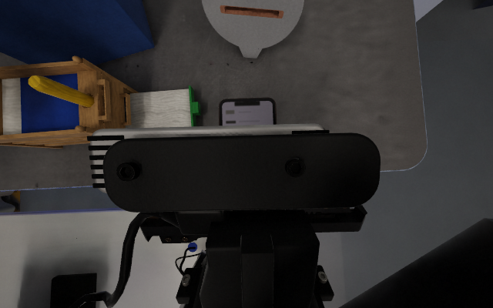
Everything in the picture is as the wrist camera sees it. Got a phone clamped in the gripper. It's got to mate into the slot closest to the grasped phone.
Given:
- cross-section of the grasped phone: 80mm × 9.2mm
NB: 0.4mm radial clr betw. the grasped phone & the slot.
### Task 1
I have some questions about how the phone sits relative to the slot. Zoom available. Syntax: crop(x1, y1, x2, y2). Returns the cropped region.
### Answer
crop(190, 0, 380, 190)
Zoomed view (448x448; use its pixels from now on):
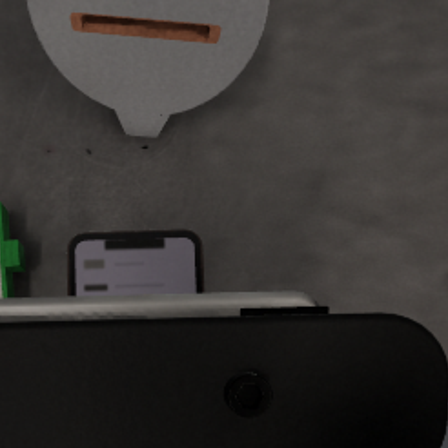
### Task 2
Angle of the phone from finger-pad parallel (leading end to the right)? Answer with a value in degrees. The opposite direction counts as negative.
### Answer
0
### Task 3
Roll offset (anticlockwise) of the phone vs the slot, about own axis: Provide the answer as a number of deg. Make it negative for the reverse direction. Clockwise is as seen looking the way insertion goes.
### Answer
1
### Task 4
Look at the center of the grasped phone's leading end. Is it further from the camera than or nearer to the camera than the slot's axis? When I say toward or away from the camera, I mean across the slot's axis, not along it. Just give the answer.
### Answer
nearer
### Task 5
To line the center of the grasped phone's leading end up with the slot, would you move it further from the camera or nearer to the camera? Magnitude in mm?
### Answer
further, 6.9 mm
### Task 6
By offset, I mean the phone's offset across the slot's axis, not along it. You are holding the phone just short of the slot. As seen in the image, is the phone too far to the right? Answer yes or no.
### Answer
Yes
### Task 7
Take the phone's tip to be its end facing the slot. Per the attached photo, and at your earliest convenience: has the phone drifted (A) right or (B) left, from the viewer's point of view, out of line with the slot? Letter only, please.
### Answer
A
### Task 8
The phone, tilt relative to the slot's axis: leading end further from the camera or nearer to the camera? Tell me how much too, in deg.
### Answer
further, 1 degree
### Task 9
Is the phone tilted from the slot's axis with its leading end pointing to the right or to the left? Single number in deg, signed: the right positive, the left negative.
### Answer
-7
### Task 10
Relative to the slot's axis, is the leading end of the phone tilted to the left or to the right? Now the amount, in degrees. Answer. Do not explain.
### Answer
left, 7 degrees
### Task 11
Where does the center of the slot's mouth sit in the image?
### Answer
[145, 28]
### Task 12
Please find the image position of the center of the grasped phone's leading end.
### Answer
[134, 232]
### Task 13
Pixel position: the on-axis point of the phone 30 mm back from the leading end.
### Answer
[135, 282]
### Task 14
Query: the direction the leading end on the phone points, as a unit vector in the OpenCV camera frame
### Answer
[-0.03, -1.00, 0.05]
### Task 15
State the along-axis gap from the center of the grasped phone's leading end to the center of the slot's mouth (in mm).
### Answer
133.9 mm
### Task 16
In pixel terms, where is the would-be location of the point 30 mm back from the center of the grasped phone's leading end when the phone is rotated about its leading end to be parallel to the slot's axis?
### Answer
[129, 282]
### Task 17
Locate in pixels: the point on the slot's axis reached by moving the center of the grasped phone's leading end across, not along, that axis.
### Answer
[125, 236]
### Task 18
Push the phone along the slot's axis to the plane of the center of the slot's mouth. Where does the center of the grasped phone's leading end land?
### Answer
[154, 17]
